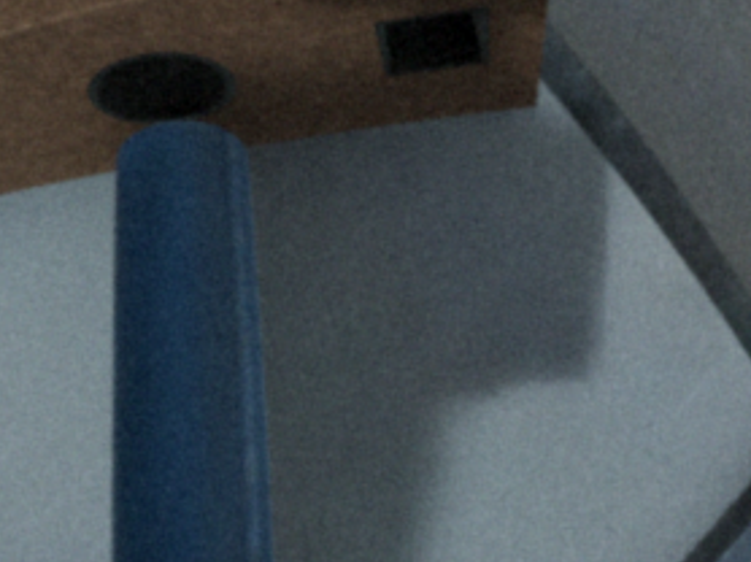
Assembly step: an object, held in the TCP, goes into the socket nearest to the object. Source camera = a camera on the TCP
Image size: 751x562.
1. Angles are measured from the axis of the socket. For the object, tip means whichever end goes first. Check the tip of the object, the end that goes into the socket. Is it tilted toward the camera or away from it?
Away from it
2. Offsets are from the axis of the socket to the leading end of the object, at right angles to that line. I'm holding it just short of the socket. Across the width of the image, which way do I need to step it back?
To the left.
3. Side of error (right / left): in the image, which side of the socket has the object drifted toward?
Right
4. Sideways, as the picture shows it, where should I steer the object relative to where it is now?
Further left
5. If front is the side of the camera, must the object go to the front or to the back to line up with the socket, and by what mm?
To the back, 1.8 mm.
